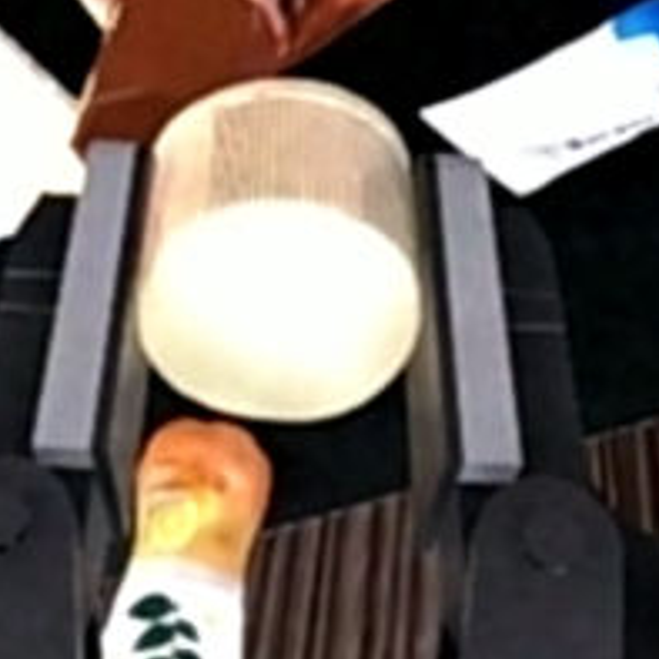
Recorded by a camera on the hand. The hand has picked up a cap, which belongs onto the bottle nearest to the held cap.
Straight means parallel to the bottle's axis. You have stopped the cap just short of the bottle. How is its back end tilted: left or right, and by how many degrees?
Right, 3°
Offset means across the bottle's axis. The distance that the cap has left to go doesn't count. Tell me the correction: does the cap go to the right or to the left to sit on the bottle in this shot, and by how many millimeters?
To the left, 15.0 millimeters
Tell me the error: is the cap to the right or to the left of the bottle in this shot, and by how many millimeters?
To the right, 15.0 millimeters
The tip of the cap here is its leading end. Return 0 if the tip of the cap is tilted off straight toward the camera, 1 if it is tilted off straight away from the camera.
1
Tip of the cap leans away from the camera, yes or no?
Yes
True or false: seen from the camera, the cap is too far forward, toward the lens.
True
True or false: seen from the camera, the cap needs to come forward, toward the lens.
False
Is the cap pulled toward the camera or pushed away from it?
pulled
